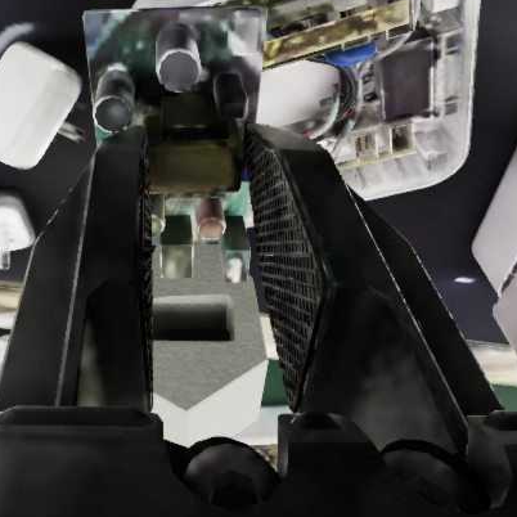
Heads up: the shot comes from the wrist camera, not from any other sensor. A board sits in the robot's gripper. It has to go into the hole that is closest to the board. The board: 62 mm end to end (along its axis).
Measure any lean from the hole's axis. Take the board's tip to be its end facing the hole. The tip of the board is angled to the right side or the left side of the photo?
It is angled to the left side.
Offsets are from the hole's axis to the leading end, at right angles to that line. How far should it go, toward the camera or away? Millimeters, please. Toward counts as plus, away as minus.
-22.4 mm
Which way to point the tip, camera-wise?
Away from the camera.
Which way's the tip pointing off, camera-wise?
Toward the camera.
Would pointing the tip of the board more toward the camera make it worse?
Yes
